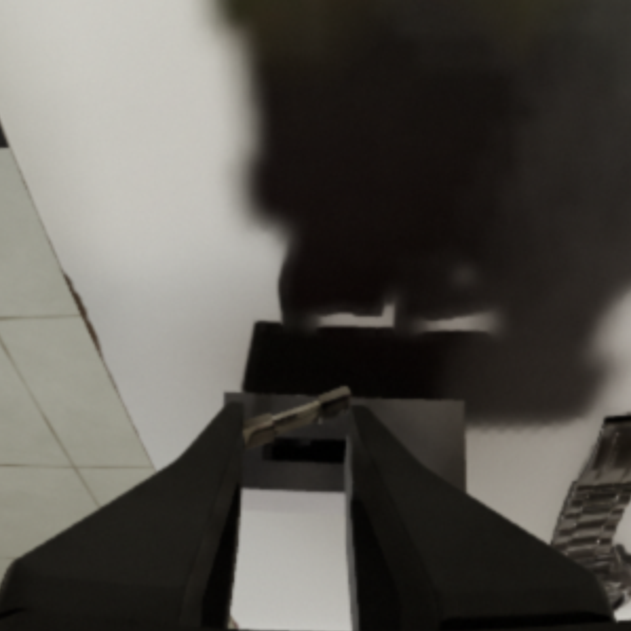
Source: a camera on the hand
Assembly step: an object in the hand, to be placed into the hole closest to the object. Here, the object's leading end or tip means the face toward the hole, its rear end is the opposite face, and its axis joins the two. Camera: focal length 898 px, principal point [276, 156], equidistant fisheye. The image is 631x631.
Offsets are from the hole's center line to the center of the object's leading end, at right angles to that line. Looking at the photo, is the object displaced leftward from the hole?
Yes

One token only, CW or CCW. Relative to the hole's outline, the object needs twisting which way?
CW

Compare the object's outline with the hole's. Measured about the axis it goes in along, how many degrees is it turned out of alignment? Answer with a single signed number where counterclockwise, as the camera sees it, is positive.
+23 degrees

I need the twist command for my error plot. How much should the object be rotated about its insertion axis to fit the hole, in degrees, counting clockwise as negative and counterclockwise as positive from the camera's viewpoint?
-23°

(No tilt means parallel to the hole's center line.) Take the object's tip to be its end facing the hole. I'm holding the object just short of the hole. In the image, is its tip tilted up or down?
Down

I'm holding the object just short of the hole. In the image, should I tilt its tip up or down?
Up

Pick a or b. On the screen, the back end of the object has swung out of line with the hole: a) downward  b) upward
b

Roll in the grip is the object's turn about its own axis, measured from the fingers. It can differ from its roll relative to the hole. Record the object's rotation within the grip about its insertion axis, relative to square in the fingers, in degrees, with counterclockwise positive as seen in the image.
+23°

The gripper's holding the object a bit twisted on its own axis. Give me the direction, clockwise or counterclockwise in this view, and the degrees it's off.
Counterclockwise, 23°

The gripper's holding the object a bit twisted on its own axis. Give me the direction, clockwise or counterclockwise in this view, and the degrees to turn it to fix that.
Clockwise, 23°

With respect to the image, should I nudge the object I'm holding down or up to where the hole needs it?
down

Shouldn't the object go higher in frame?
No

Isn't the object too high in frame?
Yes
